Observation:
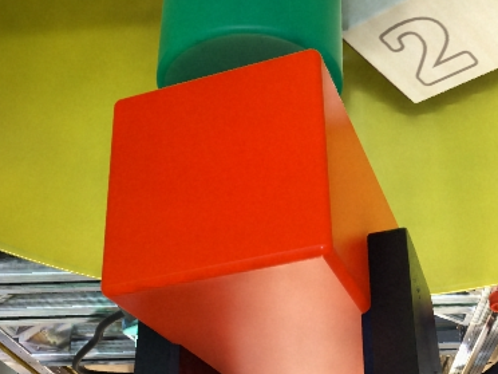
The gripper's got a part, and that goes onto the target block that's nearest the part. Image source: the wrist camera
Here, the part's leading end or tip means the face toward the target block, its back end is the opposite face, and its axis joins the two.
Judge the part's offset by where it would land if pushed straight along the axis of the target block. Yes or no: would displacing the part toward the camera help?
Yes

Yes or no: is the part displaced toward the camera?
No

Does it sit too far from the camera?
Yes.

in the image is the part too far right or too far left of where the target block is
too far right

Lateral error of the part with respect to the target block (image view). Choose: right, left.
Right

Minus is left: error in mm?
5.7 mm

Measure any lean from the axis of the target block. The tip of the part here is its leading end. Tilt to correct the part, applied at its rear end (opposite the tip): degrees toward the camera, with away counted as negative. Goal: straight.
-2°

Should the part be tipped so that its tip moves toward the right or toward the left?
Its tip should move toward the right.
